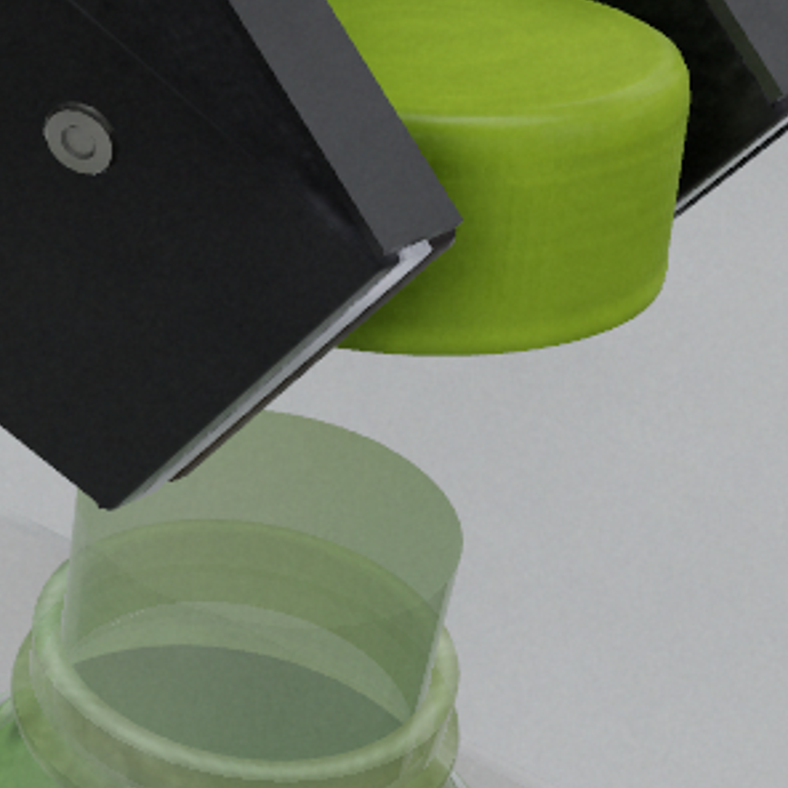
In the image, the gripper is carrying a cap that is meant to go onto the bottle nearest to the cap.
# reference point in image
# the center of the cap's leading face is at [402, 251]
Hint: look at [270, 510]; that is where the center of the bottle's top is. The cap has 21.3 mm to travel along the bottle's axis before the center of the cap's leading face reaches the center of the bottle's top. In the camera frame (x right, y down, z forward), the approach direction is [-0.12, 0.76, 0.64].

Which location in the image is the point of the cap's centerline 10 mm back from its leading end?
[418, 77]

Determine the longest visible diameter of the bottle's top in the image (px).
389 px

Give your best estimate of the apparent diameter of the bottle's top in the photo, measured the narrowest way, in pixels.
211 px

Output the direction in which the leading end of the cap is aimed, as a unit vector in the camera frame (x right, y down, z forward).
[-0.02, 0.82, 0.57]

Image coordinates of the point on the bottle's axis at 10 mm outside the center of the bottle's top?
[294, 377]

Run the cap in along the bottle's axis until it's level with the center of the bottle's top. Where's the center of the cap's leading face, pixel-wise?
[339, 553]

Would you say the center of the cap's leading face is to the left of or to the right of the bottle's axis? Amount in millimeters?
Right, 4.9 mm

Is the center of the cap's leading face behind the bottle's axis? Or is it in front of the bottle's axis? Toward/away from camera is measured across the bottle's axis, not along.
In front

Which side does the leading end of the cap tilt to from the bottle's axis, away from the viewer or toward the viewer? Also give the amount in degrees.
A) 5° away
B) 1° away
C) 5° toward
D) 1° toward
C

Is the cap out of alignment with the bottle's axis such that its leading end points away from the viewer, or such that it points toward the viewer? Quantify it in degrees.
Toward, 5°

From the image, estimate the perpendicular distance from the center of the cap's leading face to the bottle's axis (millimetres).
6.0 mm
